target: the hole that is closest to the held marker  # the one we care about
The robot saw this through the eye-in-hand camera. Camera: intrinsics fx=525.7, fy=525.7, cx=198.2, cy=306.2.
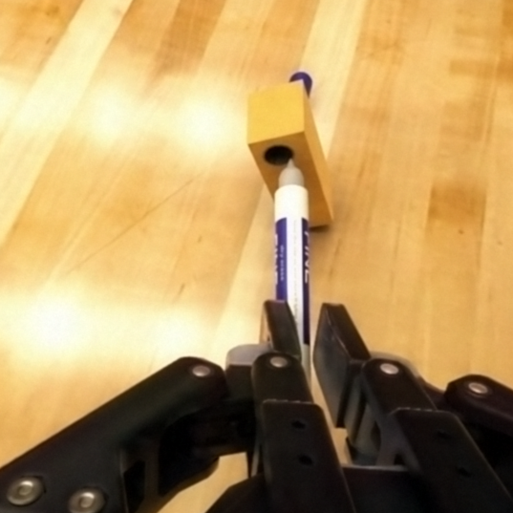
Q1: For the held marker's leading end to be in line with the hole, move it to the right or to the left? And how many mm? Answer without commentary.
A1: left, 4.5 mm

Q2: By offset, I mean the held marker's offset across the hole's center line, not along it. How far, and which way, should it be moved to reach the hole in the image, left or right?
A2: 4.5 mm left

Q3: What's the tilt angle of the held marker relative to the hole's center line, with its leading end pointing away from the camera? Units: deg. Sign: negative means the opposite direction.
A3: -5.6

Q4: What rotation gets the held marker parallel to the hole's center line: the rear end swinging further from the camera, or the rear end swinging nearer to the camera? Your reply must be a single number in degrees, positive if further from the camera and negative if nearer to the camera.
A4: -5.6

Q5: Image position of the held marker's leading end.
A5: (290, 159)

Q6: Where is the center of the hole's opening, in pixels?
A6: (278, 155)

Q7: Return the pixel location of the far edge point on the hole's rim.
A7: (278, 164)

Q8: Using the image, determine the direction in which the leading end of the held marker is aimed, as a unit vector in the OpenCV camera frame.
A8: [0.04, -0.95, 0.32]

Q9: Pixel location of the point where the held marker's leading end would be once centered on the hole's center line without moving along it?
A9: (278, 159)

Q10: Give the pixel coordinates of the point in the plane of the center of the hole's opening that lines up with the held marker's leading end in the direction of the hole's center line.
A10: (290, 155)
